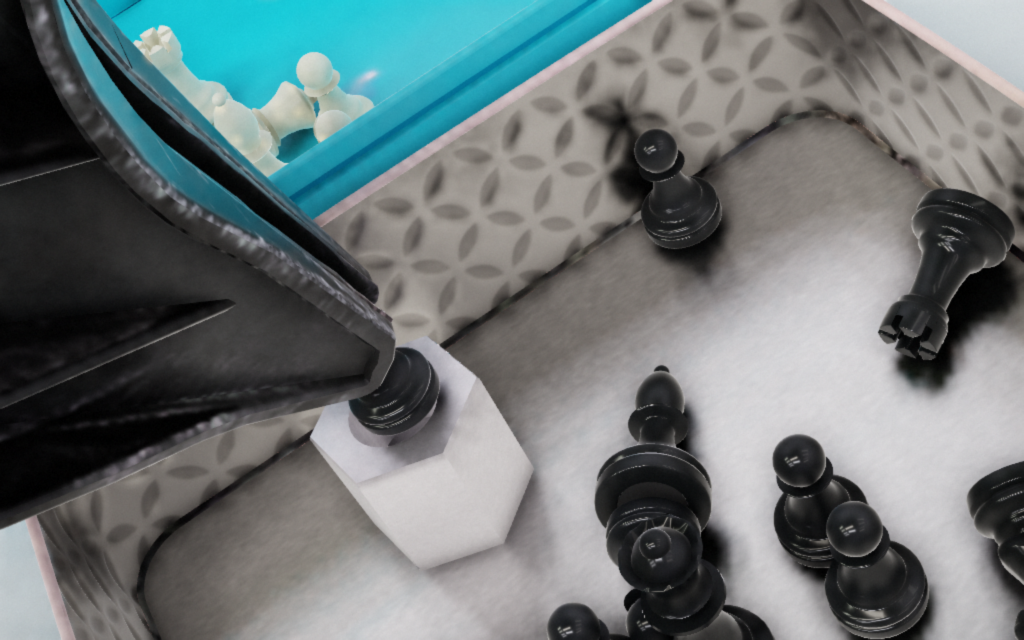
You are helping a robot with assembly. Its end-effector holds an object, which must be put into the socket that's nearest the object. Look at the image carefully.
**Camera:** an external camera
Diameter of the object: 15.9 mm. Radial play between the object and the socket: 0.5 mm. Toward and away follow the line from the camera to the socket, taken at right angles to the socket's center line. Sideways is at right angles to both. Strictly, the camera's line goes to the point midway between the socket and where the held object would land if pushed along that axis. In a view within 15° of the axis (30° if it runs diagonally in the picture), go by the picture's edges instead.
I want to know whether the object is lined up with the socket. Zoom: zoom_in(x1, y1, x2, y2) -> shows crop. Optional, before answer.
zoom_in(320, 310, 530, 520)
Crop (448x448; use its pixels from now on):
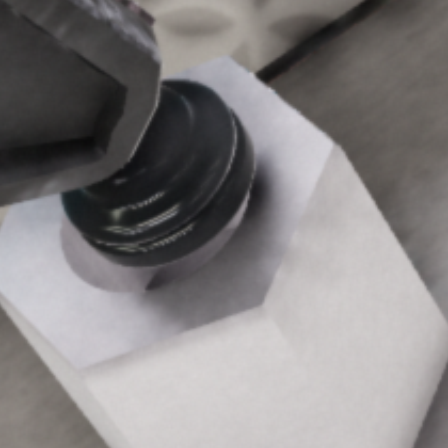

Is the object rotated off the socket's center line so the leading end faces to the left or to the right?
right

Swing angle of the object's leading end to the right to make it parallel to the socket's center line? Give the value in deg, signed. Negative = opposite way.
-4

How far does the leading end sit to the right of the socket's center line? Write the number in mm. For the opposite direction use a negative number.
2.0

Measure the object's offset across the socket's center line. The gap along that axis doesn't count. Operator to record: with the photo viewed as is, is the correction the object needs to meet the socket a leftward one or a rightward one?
Leftward

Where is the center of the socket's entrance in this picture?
(154, 207)

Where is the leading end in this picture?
(171, 189)

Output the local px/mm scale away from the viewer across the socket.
8.7

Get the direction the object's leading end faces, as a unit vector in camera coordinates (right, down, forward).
[0.42, 0.59, 0.69]

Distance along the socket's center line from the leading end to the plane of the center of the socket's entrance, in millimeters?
1.6 mm

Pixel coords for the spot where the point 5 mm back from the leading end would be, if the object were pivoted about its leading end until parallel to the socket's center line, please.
(146, 153)

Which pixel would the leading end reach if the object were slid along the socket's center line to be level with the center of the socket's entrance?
(179, 200)

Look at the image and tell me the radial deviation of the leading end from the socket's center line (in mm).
2.2
